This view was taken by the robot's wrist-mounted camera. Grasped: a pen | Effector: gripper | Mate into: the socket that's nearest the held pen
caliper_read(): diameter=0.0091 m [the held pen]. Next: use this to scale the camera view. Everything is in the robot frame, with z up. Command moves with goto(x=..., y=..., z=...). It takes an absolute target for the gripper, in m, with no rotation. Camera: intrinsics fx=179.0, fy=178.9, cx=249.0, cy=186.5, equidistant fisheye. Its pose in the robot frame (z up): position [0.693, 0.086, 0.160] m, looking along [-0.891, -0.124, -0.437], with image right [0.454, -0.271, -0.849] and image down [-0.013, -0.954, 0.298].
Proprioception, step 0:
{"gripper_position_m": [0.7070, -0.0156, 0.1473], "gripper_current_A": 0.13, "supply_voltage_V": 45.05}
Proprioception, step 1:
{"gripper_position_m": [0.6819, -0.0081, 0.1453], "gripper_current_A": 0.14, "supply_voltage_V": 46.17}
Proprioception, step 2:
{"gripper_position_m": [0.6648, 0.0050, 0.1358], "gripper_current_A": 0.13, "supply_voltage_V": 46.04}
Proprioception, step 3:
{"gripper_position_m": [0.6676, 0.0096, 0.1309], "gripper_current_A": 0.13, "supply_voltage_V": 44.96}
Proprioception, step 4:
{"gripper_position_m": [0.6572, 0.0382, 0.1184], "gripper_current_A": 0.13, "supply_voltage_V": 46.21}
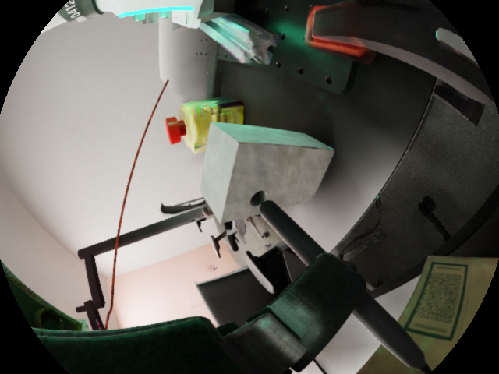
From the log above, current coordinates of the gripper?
[0.6572, 0.0382, 0.1184]
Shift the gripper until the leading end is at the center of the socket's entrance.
goto(x=0.6472, y=0.0406, z=0.1156)
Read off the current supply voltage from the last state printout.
46.21 V
